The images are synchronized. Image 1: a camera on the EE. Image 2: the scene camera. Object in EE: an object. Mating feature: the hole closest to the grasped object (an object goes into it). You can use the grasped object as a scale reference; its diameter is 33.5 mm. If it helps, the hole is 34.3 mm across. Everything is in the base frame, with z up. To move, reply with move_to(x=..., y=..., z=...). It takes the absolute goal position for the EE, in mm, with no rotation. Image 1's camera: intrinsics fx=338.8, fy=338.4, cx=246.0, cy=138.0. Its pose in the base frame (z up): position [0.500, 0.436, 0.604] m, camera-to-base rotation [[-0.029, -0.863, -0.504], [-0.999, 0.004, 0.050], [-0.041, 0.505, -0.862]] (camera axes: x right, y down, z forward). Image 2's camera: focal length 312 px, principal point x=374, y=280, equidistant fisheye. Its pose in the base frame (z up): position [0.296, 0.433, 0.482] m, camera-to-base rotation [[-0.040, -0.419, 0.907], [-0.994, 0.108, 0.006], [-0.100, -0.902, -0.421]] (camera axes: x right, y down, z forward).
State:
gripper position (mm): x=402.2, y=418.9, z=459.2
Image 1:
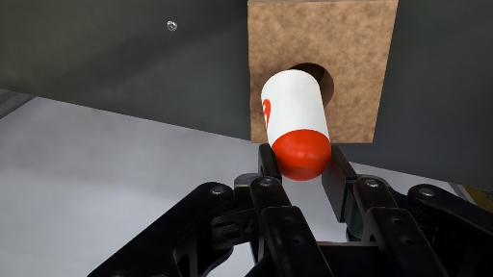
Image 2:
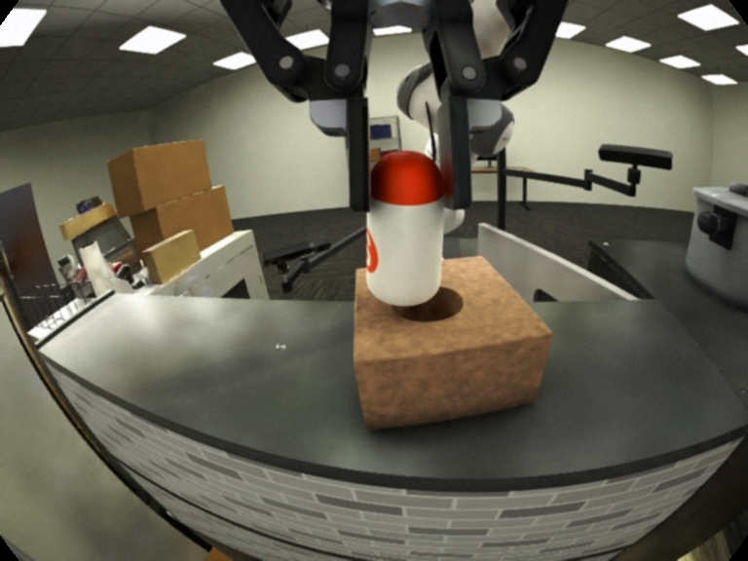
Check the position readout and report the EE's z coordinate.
459.2 mm
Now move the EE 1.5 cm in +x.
move_to(x=417.2, y=418.9, z=459.2)
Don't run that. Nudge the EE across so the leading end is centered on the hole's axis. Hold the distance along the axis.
move_to(x=399.2, y=408.7, z=459.2)
